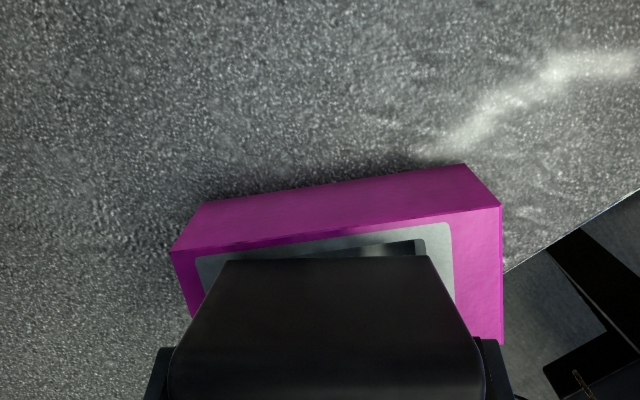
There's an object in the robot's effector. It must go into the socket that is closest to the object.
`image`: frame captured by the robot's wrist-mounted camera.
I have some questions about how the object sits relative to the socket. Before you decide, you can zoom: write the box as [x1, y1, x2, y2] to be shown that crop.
[110, 30, 480, 400]
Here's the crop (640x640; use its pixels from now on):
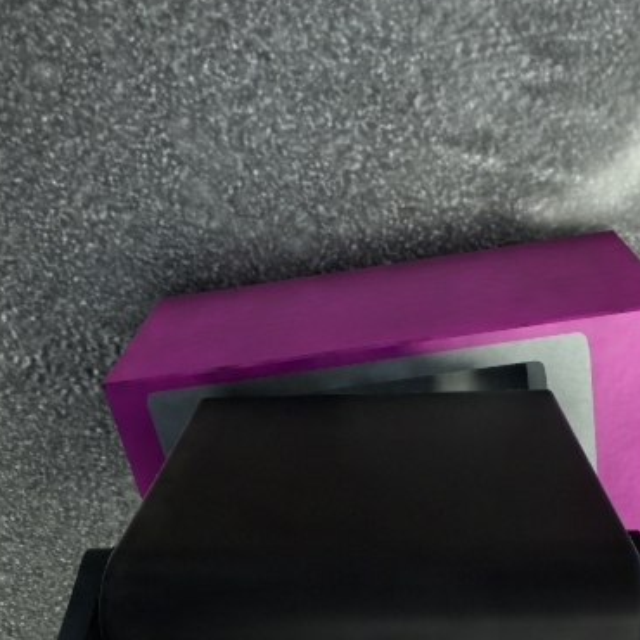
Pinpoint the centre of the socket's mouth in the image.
x=380, y=467
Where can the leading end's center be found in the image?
x=379, y=481
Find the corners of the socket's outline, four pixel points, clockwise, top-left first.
x=191, y=408, x=544, y=359, x=559, y=522, x=237, y=561
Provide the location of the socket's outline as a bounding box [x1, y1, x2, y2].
[191, 359, 559, 561]
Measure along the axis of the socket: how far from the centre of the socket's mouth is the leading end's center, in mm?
3.6 mm
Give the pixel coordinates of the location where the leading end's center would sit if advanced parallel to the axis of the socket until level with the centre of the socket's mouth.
x=379, y=470
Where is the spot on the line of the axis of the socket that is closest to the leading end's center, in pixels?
x=380, y=478
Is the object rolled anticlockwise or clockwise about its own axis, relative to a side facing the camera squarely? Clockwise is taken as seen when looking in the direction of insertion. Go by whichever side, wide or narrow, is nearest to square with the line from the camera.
anticlockwise
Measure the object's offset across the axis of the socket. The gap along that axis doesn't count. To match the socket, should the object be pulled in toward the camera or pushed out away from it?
Pulled in
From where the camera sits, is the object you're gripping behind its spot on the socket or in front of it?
Behind
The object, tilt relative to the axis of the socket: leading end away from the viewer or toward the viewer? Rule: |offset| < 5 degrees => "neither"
away
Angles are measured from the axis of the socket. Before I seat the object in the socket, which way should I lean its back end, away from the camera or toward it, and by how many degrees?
Away from the camera, by 7 degrees.
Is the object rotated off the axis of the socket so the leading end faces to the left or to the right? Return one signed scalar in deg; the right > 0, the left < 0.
+1
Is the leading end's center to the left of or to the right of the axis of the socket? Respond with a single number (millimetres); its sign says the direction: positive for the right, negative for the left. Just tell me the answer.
-0.3
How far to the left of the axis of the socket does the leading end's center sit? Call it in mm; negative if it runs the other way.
+0.3
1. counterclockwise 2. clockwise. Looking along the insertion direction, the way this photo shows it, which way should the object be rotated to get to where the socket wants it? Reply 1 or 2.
1
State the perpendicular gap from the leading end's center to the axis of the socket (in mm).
0.9
